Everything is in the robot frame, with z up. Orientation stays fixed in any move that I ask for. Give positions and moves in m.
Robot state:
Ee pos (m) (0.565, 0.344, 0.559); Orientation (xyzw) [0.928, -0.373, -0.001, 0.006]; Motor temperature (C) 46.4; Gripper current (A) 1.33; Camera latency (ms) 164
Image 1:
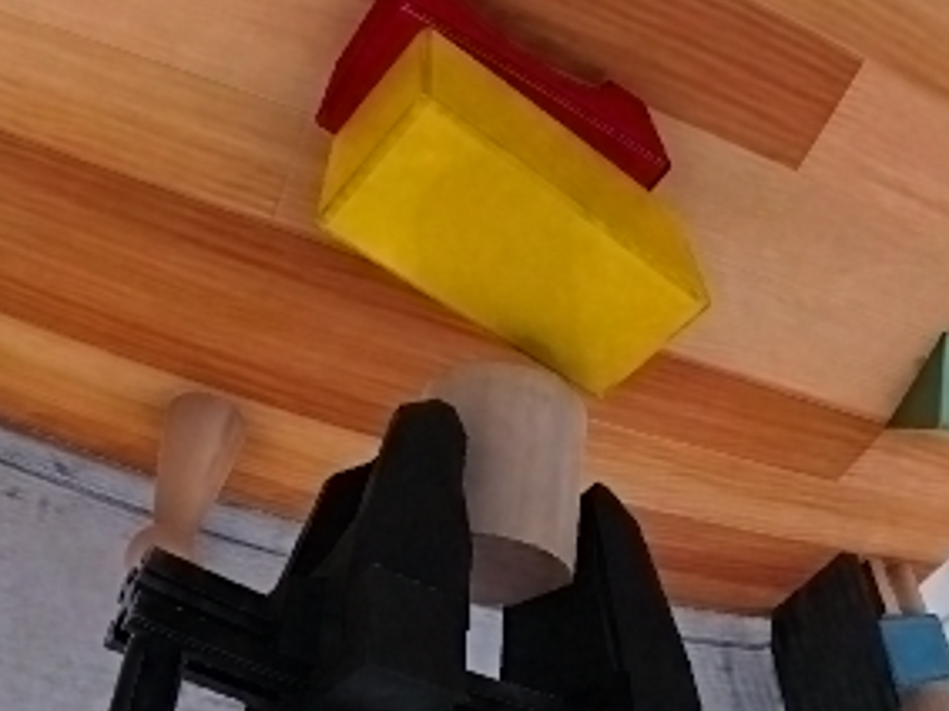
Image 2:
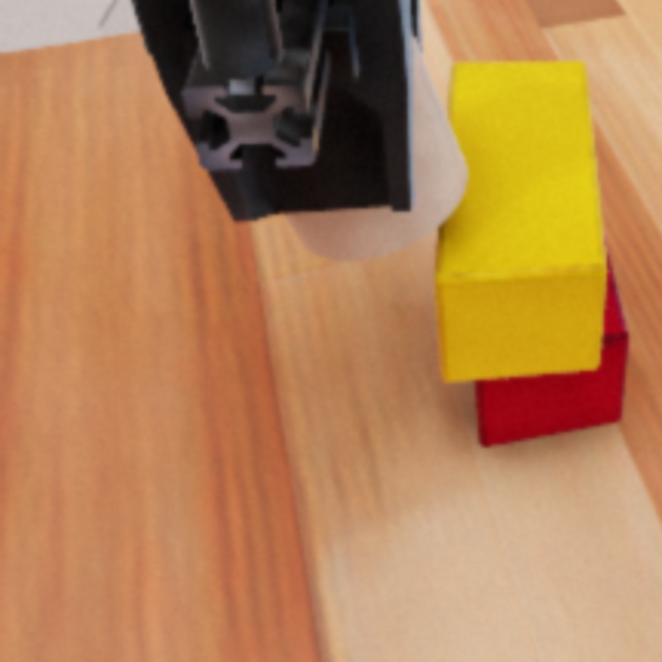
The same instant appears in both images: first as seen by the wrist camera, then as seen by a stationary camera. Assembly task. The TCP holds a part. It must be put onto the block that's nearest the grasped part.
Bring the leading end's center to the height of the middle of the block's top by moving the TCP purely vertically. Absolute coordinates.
(0.565, 0.344, 0.555)
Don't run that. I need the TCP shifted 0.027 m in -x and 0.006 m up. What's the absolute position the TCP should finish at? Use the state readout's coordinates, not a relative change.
(0.538, 0.344, 0.565)
